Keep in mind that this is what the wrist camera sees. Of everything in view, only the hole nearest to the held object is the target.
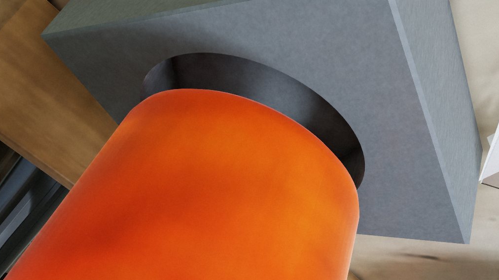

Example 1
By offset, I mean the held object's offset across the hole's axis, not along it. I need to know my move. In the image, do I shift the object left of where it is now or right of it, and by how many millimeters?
Left of it, 1.7 mm

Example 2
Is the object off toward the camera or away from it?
toward

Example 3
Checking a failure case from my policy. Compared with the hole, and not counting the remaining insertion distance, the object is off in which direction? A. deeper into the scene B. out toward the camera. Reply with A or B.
B

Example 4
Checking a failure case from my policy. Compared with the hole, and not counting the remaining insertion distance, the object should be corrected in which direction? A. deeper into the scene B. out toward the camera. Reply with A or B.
A
